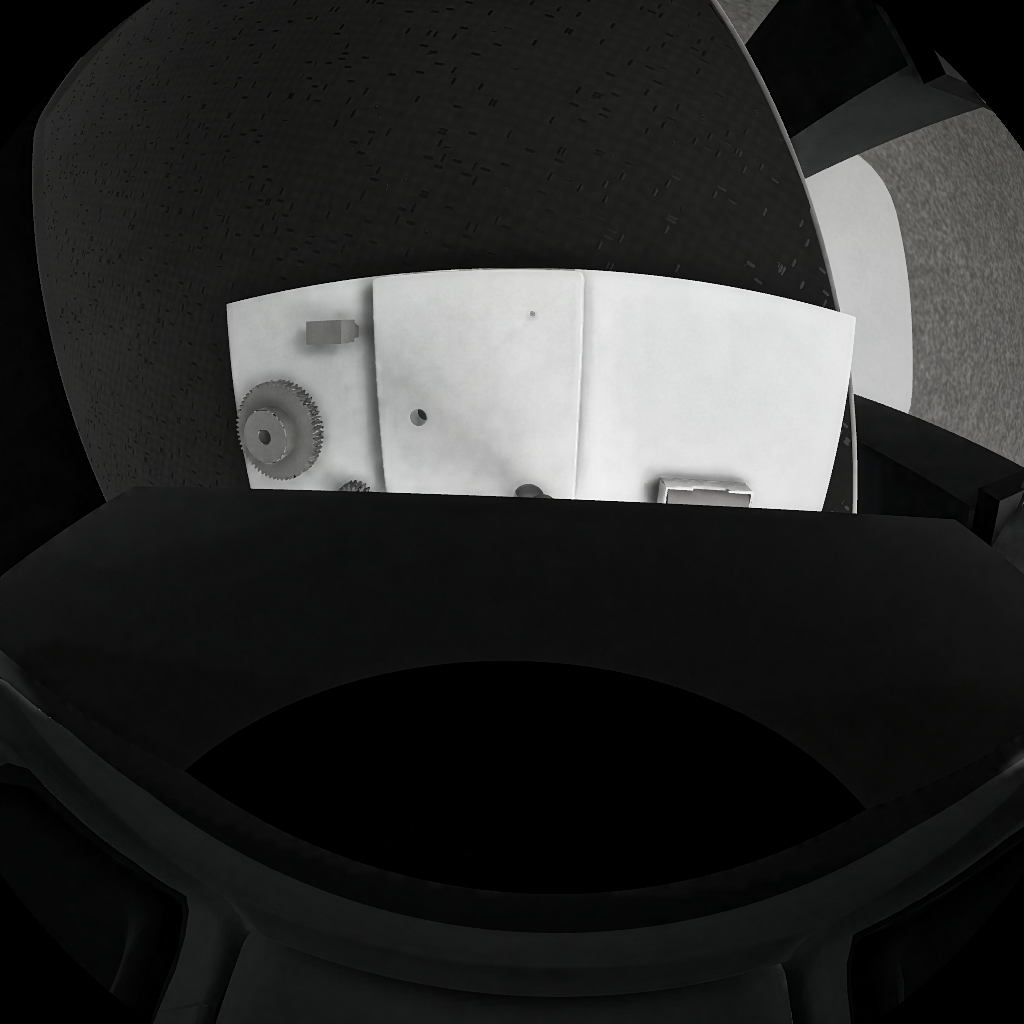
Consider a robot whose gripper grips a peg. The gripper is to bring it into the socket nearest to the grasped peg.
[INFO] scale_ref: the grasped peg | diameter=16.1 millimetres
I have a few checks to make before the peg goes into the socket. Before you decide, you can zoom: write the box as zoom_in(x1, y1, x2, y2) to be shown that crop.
zoom_in(490, 410, 610, 530)
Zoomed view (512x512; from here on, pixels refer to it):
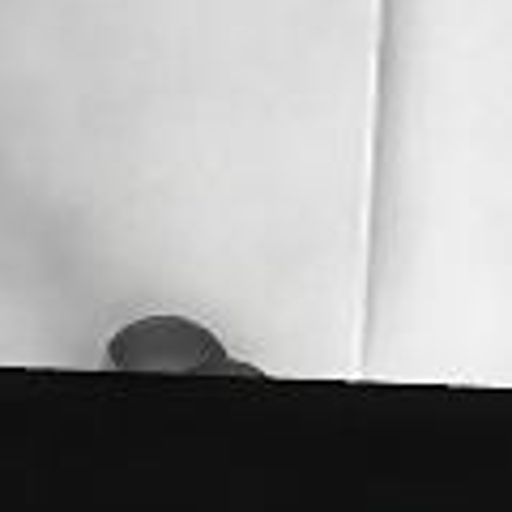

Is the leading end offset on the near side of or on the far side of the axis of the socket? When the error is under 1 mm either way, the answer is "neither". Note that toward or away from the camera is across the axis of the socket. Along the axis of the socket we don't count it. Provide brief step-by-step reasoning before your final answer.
Leading end at (224, 421), socket at (164, 378)
Gap along the axis ≈ 5.7 mm
Pushed straight in, it lands at (225, 402)
Its miss has a component of 16.9 px to the far side
Scale that way ≈ 7.29 px/mm
Offset = 16.9 / 7.29 = 2.3 mm
Answer: Far side

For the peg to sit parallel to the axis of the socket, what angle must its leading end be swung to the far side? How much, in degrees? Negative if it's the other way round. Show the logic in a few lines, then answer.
If it were straight, the peg would be seen about 24° from end-on
It's seen about 16° from end-on
Its back end leans 24 - 16 = 8° to the near side, so its leading end points to the far side
Answer: -8
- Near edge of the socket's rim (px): (171, 316)
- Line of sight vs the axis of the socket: 23 degrees
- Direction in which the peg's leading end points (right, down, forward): [0.08, -0.28, 0.96]
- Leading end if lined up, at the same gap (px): (161, 396)
